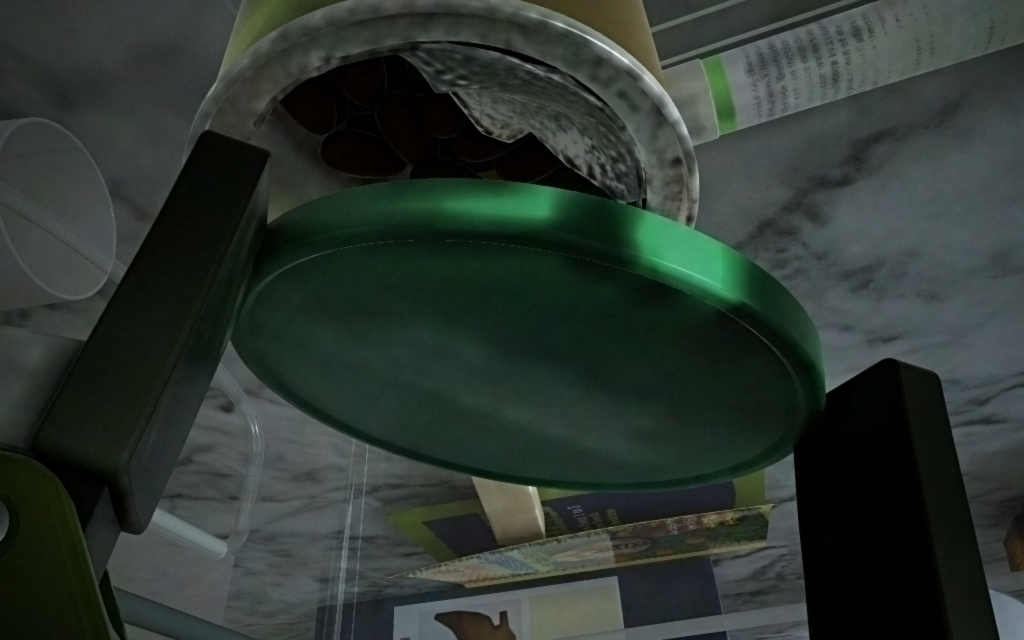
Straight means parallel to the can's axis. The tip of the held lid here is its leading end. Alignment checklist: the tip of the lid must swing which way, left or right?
left
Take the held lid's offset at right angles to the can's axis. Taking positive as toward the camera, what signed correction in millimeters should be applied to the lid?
+1.5 mm
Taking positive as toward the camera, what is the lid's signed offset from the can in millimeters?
-1.5 mm
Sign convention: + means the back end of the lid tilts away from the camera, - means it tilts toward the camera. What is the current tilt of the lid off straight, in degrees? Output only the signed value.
+8.7
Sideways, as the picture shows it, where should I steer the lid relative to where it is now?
Further left
